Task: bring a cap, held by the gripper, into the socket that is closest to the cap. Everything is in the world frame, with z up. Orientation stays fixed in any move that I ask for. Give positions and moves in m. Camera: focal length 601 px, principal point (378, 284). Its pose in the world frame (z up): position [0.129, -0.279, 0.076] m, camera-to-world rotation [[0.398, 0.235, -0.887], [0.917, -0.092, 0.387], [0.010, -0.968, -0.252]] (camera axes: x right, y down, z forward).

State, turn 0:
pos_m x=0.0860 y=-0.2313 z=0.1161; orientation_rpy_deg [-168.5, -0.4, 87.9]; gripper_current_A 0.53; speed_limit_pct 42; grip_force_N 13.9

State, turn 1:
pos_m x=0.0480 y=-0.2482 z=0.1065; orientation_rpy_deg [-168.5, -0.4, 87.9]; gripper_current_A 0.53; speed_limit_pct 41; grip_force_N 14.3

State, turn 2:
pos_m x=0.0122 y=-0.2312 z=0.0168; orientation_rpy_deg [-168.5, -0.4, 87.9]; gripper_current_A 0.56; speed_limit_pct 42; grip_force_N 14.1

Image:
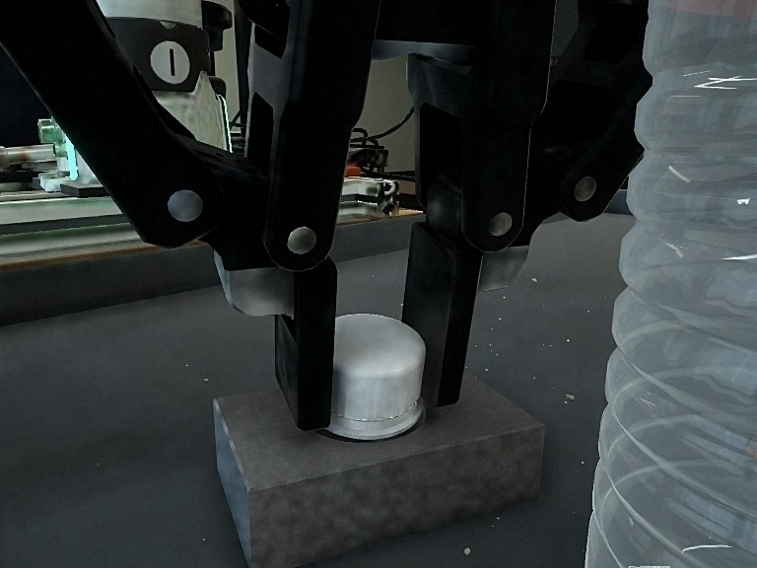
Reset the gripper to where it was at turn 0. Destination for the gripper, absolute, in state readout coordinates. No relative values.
x=0.0860 y=-0.2313 z=0.1161

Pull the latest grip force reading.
14.1 N

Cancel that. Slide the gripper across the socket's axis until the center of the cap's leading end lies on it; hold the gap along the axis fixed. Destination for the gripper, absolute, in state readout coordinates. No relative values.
x=0.0116 y=-0.2307 z=0.0168
